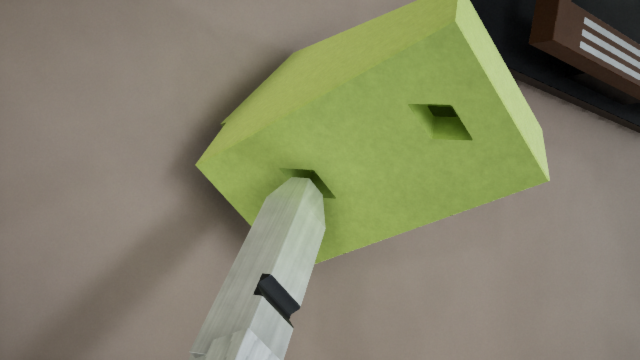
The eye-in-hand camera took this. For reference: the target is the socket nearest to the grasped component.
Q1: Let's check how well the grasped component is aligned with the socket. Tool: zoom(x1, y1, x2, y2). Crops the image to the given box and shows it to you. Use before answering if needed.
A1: zoom(190, 120, 400, 330)
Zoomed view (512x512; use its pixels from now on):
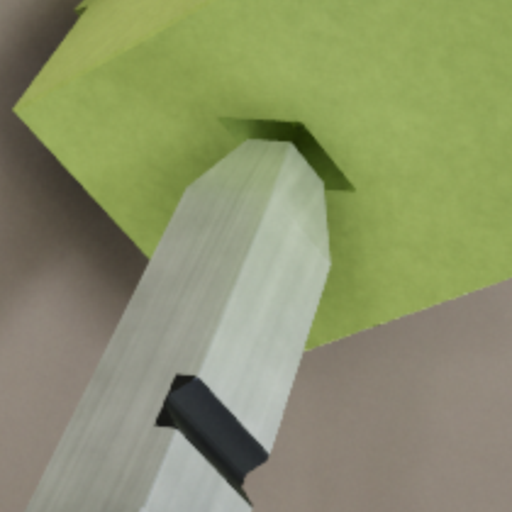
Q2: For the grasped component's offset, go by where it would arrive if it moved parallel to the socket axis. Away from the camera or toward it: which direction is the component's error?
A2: Toward the camera.
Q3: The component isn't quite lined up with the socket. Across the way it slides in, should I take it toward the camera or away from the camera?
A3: away
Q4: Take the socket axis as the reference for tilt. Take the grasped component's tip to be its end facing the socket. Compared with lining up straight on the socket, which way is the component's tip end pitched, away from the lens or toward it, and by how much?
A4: Away from the lens, 3°
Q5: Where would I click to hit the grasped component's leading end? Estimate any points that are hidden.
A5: (285, 160)
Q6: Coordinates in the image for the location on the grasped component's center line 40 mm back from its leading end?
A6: (177, 428)
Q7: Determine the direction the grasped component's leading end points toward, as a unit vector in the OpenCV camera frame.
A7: [0.21, -0.56, 0.80]
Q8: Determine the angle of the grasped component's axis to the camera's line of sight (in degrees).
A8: 38°
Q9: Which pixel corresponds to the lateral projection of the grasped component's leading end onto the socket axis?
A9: (280, 170)
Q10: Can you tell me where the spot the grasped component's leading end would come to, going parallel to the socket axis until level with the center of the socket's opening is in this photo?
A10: (292, 144)
